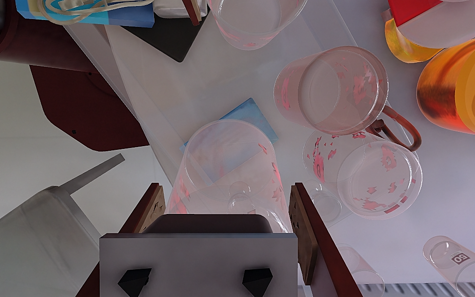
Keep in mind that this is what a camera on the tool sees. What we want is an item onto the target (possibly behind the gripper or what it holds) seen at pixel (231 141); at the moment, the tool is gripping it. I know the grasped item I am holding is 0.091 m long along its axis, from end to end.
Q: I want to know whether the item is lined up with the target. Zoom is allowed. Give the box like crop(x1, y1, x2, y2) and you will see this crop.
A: crop(140, 80, 310, 250)
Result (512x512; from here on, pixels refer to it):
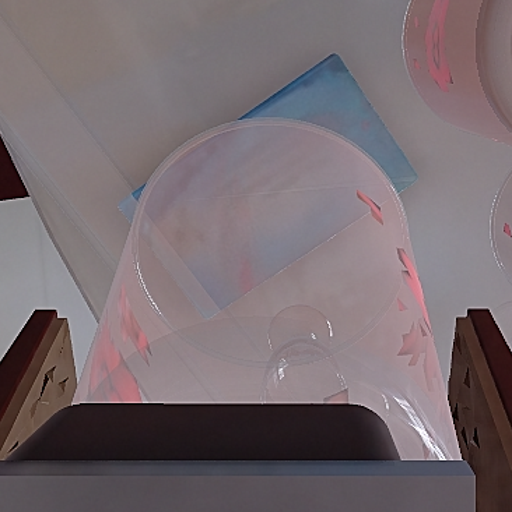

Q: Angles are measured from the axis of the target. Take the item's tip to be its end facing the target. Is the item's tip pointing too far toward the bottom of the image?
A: No

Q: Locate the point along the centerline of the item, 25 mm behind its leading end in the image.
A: (268, 301)

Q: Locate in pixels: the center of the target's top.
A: (276, 186)

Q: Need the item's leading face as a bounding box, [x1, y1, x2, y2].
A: [131, 117, 408, 364]

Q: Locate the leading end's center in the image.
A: (270, 250)

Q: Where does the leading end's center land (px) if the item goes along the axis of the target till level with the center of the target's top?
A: (273, 187)

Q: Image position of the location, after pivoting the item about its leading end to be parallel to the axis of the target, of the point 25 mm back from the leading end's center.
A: (268, 282)

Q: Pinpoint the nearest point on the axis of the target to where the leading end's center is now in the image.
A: (274, 248)

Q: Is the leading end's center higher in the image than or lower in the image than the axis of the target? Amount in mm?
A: 0.4 mm lower

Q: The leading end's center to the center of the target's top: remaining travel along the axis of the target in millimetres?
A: Hard to tell when looking along the axis: probably 68 to 95 mm. A side view would settle it.
